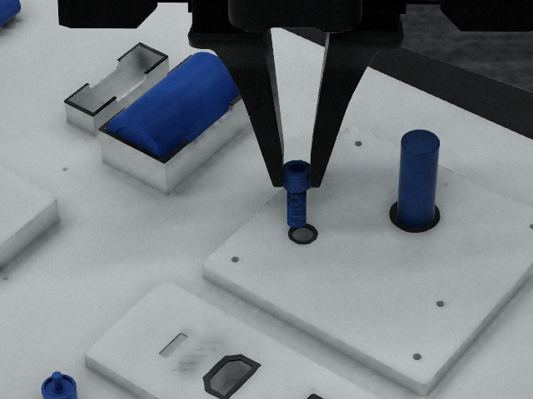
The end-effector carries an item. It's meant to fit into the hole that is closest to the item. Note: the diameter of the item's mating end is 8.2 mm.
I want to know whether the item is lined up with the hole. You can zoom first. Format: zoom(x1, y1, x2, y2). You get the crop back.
zoom(250, 130, 360, 240)
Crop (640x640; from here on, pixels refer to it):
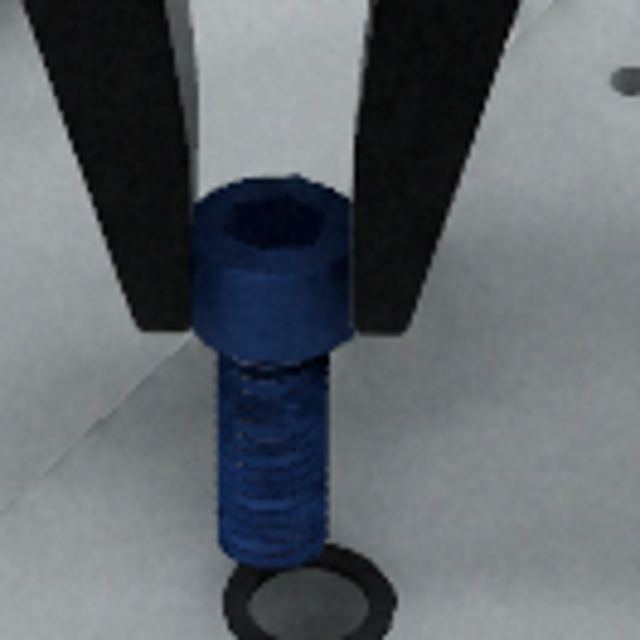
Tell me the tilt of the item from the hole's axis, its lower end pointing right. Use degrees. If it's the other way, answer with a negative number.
-0.7
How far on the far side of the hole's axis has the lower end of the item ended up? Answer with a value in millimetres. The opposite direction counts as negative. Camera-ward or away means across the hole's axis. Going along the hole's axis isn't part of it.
+5
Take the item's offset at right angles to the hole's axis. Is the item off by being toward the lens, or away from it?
Away from the lens, 5 mm.
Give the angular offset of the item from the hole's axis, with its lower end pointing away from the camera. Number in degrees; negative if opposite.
-8.0
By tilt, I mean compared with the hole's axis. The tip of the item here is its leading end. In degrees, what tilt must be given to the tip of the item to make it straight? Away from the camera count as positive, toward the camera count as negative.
+8.0°
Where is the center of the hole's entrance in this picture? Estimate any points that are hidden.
[309, 602]
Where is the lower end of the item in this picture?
[272, 541]
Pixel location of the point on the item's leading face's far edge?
[272, 508]
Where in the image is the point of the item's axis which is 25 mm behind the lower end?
[275, 262]
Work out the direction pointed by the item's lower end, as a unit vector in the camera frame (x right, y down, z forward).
[0.00, 0.81, 0.58]
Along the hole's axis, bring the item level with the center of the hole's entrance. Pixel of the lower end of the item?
[272, 553]
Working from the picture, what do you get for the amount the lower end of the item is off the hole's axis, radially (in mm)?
6 mm
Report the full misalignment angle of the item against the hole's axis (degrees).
8.0 deg
